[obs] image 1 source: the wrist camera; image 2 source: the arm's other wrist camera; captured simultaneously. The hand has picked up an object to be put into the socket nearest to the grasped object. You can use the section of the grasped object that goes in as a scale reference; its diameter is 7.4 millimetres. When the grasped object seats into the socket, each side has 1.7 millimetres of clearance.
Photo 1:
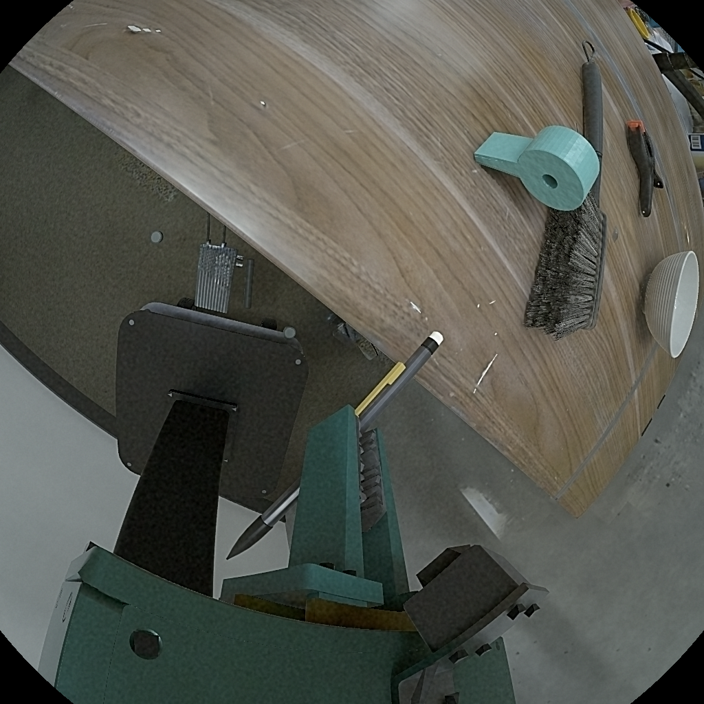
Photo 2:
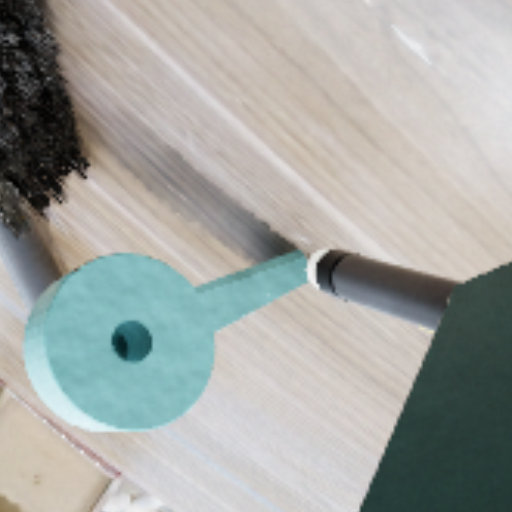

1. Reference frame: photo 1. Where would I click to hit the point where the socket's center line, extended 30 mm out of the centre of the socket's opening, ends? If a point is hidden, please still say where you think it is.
(527, 212)

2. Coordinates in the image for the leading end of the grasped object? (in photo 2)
(322, 267)

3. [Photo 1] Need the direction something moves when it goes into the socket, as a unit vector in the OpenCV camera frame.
[0.64, -0.76, -0.09]

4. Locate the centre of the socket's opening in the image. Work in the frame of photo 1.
(549, 181)

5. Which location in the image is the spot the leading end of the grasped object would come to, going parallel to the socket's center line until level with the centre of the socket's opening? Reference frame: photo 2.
(123, 333)

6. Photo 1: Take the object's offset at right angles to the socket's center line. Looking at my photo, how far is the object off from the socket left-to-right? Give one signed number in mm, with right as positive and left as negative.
+2.3 mm

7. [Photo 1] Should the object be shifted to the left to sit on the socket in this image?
Yes

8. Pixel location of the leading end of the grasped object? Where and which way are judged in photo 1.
(438, 335)

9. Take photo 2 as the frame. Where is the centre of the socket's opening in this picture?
(132, 341)

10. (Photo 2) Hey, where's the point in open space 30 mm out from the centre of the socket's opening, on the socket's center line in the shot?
(167, 331)

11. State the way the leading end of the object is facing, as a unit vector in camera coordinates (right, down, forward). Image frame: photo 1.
[0.68, -0.71, 0.19]

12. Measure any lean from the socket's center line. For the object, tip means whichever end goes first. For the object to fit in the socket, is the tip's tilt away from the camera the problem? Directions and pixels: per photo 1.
Yes

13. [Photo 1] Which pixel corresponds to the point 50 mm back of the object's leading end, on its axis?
(371, 412)

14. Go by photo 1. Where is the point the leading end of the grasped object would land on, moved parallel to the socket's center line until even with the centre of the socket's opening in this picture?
(551, 185)

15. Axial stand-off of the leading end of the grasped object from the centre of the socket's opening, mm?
116.9 mm

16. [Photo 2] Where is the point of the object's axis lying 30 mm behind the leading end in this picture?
(419, 297)

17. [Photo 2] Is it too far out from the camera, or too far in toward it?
Too far in toward the camera, 1.5 mm.

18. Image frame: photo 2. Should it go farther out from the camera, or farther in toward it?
Farther out from the camera, 1.5 mm.
